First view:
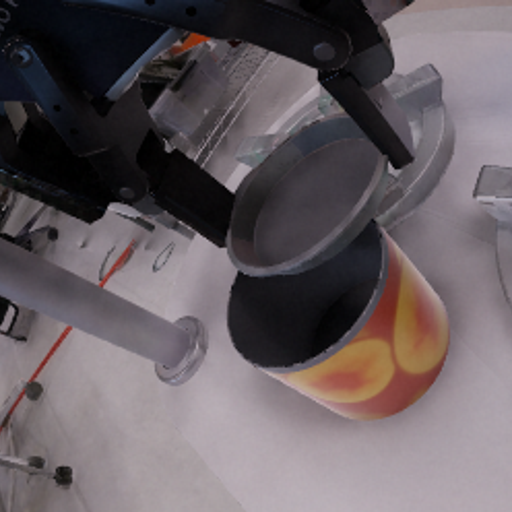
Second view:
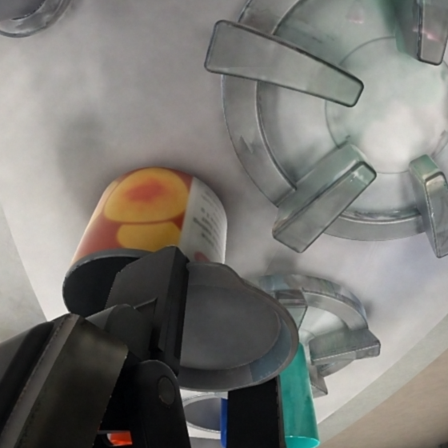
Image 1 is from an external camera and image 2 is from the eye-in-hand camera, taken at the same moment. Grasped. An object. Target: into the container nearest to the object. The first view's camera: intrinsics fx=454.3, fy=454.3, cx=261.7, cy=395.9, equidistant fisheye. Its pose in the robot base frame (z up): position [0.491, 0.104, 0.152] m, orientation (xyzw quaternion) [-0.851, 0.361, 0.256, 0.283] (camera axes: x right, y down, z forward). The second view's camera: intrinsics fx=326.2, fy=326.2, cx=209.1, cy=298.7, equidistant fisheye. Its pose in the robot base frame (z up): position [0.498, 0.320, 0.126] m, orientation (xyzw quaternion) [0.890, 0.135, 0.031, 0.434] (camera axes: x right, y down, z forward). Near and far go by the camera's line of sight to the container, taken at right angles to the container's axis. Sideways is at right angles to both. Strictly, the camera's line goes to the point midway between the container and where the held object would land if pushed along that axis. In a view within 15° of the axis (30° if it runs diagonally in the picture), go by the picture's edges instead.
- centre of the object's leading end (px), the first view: [315, 202]
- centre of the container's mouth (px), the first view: [297, 278]
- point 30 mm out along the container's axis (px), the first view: [233, 229]
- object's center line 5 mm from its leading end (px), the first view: [306, 193]
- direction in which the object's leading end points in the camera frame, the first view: [0.69, 0.32, 0.65]
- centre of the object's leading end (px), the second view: [203, 327]
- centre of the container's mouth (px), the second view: [138, 313]
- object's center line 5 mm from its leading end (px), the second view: [202, 338]
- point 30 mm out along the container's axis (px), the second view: [123, 384]
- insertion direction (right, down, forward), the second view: [0.06, -0.78, 0.62]
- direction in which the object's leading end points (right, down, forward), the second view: [0.06, -0.73, 0.68]
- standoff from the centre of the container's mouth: 0.006 m
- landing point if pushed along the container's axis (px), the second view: [204, 313]
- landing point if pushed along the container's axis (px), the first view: [326, 213]
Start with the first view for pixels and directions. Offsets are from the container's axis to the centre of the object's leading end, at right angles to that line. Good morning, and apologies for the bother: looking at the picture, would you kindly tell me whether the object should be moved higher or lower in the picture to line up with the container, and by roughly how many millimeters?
Lower, by 23 mm
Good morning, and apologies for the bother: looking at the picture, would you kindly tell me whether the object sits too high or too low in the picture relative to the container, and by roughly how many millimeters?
Too high, by 23 mm
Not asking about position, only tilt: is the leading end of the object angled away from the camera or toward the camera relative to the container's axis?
toward
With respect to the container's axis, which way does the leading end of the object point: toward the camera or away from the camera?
toward
